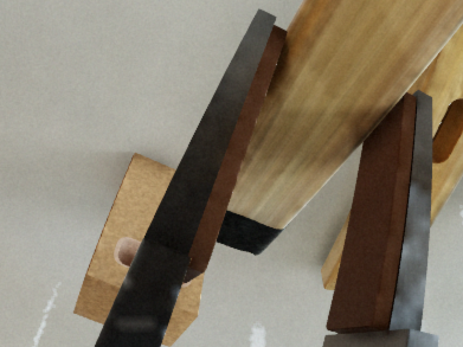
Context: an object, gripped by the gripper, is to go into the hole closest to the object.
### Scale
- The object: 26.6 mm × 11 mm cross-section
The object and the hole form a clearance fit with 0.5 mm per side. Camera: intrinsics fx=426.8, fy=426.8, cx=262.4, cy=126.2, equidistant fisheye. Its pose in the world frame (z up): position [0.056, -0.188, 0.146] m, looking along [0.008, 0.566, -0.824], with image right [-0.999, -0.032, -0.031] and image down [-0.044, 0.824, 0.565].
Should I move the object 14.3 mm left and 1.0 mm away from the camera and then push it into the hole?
No. Swing the object's tail end 11.5 deg away from the camera, pivoting on its leading end. Roll it 3.2 deg counterclockwise, as seen from its tail end. Then make that move, and push it straight in.
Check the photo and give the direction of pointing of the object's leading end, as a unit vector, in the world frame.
[0.37, 0.91, -0.19]
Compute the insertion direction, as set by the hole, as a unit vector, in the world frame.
[0.44, 0.90, 0.00]
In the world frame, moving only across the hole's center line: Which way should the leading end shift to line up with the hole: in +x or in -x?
+x
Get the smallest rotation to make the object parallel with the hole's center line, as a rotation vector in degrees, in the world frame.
[10, -5, -4]
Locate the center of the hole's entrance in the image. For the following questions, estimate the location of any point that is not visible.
(154, 262)
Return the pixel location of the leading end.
(224, 231)
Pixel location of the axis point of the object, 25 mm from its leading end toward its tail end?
(255, 189)
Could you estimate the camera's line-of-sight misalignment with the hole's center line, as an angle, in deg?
36.1
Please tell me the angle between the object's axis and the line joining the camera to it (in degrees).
33.1
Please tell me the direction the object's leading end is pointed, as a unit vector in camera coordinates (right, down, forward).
[-0.39, 0.63, 0.67]
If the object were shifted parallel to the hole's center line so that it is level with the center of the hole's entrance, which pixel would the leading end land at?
(185, 285)
